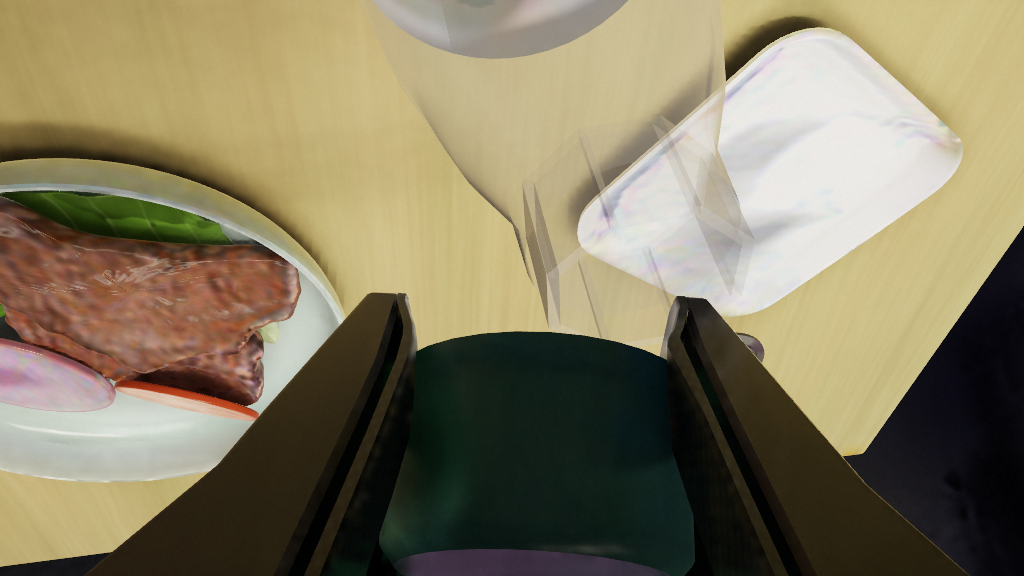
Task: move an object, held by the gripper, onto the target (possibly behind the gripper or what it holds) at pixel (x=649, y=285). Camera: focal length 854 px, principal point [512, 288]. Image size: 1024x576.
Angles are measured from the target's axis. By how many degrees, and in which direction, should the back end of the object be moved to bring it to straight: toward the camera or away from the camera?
9°, toward the camera

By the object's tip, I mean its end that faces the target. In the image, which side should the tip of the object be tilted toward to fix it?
Left

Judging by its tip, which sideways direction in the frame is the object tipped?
Right

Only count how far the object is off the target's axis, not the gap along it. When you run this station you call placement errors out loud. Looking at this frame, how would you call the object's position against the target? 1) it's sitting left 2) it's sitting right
1

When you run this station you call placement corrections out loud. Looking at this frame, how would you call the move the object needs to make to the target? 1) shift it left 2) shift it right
2

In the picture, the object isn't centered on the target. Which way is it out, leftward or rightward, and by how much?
Leftward, 15 mm
